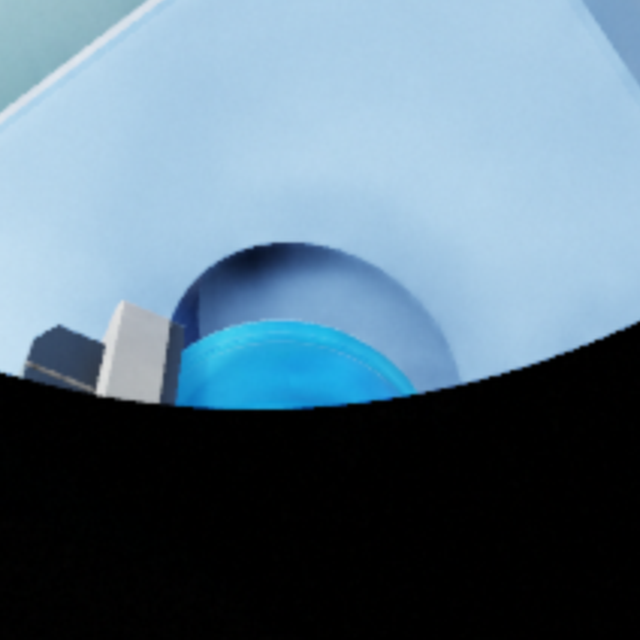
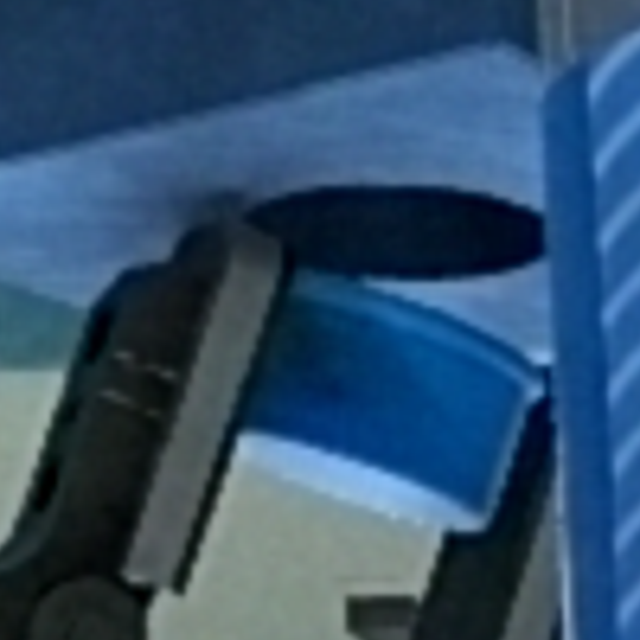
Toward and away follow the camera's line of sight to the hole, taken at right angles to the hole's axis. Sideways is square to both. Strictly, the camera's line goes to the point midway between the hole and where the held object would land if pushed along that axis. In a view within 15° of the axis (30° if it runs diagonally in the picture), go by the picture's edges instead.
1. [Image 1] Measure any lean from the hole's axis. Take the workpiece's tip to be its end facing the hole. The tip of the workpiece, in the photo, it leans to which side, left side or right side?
left
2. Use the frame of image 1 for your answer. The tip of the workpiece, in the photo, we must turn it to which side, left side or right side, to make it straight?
right
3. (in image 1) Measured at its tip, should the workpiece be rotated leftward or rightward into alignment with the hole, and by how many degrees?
Rightward, 15°
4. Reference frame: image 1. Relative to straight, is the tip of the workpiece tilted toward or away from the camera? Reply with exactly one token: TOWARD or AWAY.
AWAY
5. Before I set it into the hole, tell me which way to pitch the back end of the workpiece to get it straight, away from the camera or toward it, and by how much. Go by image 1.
Away from the camera by 11°
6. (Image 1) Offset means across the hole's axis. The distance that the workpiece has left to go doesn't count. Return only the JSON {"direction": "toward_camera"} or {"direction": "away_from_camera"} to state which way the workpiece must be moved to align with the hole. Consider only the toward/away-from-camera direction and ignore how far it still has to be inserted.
{"direction": "toward_camera"}
